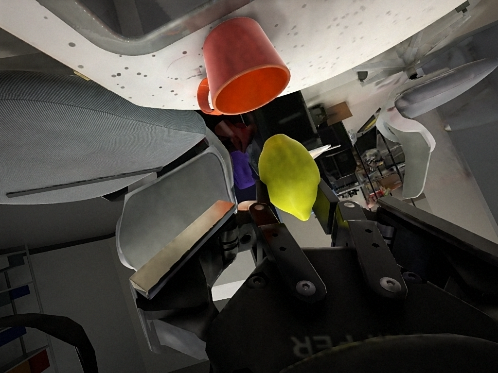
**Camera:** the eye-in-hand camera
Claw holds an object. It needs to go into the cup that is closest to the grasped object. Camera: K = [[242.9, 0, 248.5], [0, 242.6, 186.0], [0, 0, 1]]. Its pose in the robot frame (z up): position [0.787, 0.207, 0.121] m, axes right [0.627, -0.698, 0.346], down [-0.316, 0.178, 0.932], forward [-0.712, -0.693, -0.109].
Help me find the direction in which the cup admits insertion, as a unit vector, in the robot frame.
[0.00, 0.00, -1.00]

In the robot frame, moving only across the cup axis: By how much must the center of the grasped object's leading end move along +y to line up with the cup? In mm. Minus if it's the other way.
1.4

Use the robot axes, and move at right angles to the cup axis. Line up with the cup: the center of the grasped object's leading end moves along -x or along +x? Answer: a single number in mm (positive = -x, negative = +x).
3.2

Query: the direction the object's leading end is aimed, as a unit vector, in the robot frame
[0.05, 0.05, -1.00]

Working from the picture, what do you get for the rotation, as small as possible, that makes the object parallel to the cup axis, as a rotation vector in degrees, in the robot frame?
[-3, 3, 0]
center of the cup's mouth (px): [251, 93]
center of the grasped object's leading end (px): [273, 136]
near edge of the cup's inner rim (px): [244, 74]
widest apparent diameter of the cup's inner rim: 78 px
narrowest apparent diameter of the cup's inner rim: 35 px
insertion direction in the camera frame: [-0.35, -0.93, 0.11]
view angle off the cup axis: 64°
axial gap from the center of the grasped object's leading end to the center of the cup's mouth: 34.5 mm
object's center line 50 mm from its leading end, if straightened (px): [300, 204]
